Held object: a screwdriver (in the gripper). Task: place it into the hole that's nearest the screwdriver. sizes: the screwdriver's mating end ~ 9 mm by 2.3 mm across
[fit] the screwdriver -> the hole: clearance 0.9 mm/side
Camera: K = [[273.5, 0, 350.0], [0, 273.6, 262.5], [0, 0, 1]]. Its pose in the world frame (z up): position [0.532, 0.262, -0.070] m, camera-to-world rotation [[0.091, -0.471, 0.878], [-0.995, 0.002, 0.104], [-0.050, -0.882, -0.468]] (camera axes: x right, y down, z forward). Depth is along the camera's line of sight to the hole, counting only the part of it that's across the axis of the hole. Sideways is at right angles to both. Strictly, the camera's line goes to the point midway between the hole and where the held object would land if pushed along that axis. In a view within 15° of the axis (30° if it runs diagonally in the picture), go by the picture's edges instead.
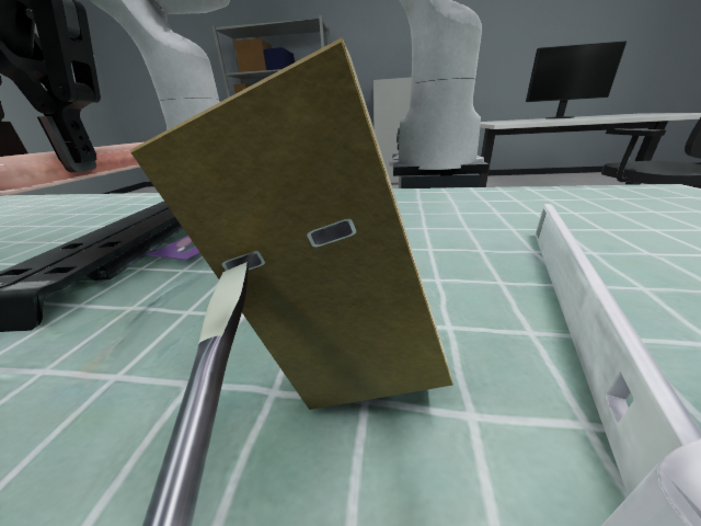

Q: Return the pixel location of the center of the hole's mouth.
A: (243, 263)
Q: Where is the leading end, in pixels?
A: (235, 268)
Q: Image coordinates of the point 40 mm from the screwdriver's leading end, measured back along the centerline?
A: (196, 415)
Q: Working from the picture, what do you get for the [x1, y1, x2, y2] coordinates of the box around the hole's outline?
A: [224, 251, 262, 274]
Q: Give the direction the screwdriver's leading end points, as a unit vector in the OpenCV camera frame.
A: [-0.17, -0.59, 0.79]
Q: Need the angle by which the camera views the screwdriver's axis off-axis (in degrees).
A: 38 degrees
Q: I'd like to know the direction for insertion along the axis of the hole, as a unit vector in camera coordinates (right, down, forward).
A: [0.09, -0.47, 0.88]
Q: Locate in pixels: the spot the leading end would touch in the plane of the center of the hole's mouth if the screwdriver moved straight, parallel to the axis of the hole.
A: (239, 264)
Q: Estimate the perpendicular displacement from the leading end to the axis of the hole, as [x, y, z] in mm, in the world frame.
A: [0.0, -1.3, 0.3]
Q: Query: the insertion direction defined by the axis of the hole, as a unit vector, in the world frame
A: [1.00, 0.00, 0.00]
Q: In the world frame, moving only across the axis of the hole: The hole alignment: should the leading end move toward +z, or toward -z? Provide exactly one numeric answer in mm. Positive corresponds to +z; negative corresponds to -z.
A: 0.3
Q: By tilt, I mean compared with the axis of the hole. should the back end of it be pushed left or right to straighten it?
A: left
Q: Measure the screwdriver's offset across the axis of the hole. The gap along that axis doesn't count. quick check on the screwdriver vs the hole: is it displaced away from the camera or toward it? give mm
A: away from the camera, 1.1 mm
